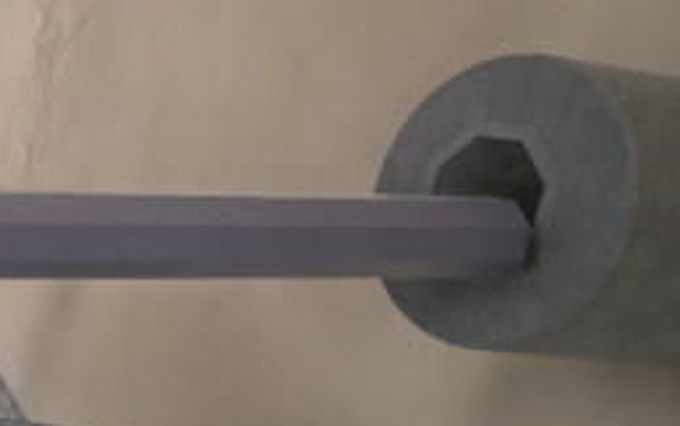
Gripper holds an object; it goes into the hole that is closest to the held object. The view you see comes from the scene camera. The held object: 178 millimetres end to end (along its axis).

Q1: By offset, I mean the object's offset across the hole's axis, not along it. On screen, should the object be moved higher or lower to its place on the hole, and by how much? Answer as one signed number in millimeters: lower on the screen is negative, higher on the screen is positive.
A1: +3 mm
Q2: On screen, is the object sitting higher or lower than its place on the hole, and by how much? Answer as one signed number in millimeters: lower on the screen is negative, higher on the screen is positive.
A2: -3 mm
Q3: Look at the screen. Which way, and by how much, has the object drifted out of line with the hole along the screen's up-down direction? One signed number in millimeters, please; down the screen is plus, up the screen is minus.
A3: +3 mm
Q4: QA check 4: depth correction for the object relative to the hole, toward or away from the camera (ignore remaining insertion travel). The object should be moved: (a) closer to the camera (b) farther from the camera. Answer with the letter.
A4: b
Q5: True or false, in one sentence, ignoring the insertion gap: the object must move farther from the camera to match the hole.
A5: True, it must move farther from the camera.
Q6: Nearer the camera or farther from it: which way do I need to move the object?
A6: Farther from it.
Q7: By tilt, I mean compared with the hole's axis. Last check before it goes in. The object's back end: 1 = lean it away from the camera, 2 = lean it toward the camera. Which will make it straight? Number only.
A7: 1
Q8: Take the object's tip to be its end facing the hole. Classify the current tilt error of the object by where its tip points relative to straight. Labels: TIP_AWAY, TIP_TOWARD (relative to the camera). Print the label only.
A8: TIP_AWAY
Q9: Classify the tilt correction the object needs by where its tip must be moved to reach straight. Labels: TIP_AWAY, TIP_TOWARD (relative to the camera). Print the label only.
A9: TIP_TOWARD
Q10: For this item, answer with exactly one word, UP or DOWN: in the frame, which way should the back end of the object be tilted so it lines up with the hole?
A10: UP
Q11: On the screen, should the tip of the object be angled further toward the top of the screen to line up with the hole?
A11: No
